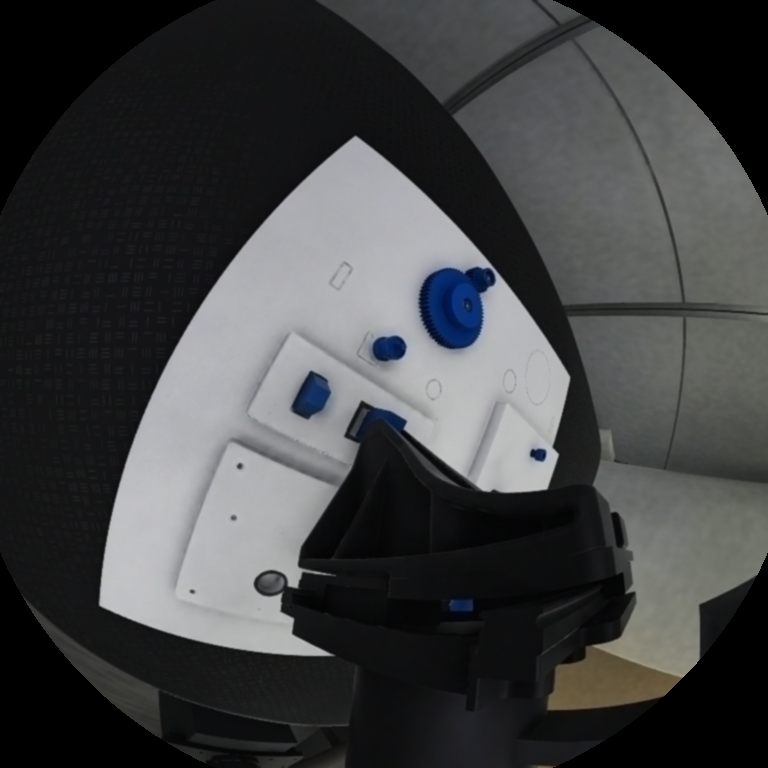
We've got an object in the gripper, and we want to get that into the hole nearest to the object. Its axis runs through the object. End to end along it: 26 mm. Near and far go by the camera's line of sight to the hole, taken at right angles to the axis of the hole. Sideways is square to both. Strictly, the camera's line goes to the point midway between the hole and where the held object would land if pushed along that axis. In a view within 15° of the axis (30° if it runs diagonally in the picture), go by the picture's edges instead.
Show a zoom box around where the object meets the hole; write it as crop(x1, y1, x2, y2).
crop(320, 370, 420, 470)
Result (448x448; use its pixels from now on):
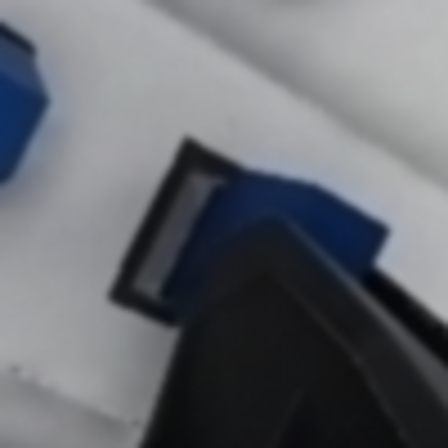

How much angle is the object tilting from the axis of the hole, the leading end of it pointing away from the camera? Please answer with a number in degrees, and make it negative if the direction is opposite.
2

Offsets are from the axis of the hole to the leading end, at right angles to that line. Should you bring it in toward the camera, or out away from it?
In toward the camera

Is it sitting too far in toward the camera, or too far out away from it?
Too far out away from it

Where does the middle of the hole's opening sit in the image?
(192, 240)

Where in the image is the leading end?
(209, 252)

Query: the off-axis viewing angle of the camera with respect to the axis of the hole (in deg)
29°

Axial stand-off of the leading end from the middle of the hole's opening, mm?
2 mm

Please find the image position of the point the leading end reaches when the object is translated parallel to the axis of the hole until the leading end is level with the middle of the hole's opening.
(201, 249)
